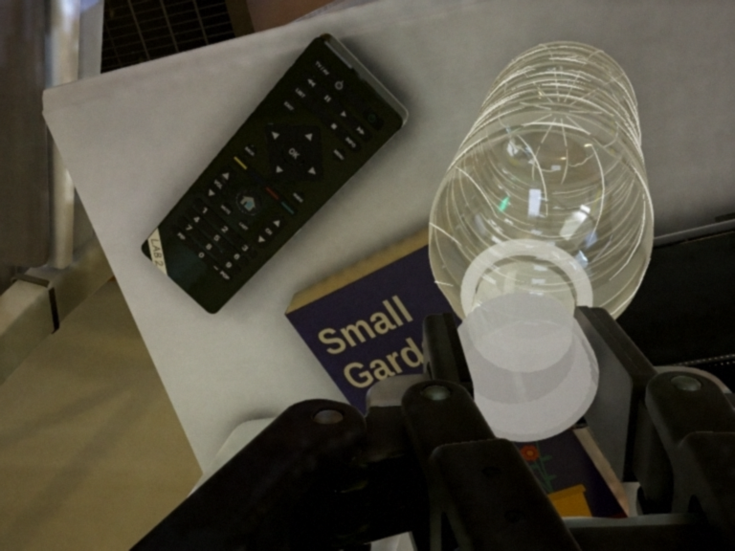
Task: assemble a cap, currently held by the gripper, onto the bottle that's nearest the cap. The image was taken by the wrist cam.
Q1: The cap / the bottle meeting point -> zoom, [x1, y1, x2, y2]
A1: [420, 250, 670, 500]
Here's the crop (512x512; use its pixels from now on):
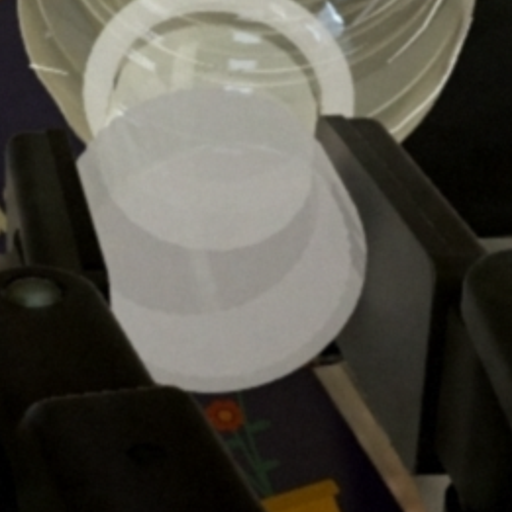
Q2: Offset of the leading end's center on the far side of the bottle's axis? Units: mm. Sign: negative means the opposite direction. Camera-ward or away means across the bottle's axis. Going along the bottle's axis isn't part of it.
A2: -0.5
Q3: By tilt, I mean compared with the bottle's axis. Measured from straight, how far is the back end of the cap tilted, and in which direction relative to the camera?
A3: 8°, toward the camera
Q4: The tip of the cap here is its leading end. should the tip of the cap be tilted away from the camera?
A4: no
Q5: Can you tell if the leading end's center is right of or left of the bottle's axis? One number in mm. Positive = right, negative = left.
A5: 0.3
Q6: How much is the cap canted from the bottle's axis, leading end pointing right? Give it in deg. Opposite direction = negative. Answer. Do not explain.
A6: -15
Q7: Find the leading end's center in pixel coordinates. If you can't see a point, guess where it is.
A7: x=198, y=211
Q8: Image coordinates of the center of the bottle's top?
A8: x=204, y=163
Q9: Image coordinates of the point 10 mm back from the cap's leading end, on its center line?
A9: x=216, y=257
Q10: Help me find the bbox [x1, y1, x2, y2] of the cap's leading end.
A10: [61, 85, 335, 329]
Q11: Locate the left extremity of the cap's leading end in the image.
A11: x=62, y=200
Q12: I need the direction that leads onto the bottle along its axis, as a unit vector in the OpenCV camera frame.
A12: [0.27, -0.46, 0.85]
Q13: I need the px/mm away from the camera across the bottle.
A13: 7.5
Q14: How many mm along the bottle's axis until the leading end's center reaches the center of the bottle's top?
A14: 10.6 mm
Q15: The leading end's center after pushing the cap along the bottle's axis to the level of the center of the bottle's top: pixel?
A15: x=207, y=160
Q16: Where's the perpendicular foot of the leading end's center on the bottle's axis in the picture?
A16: x=194, y=214
